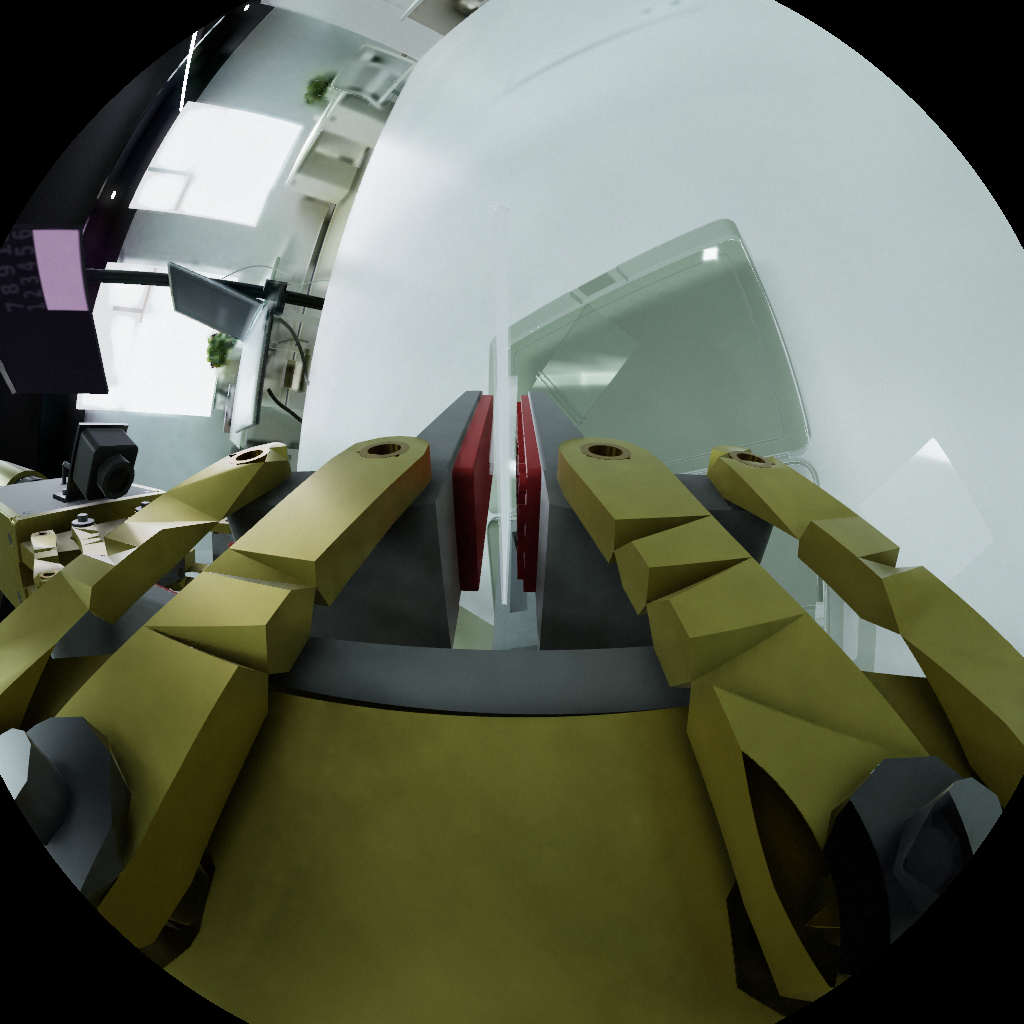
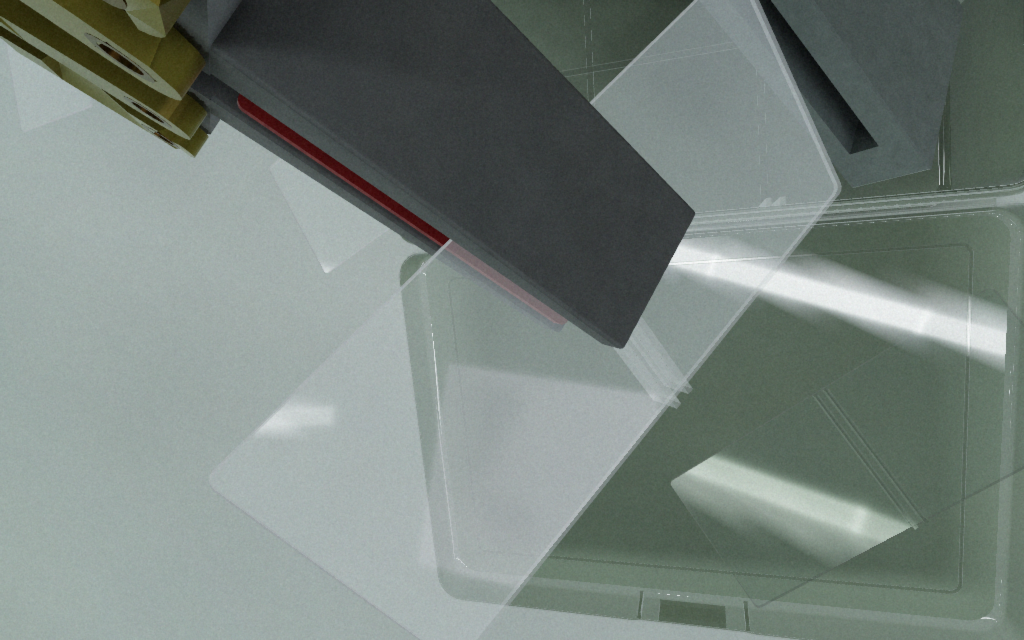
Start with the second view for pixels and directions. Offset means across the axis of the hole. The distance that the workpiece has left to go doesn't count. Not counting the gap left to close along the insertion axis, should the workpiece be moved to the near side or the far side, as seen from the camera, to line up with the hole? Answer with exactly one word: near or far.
far
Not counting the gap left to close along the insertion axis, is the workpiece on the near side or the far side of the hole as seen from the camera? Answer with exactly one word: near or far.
near
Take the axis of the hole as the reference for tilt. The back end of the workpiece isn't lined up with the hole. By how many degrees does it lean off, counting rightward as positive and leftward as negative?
-19°
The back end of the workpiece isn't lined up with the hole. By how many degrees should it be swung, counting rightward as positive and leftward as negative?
+19°
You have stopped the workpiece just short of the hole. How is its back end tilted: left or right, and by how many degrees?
Left, 19°
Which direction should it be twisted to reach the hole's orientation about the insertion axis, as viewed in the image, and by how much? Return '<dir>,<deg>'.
counterclockwise,3
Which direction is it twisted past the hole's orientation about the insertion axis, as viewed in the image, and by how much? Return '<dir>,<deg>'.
clockwise,3
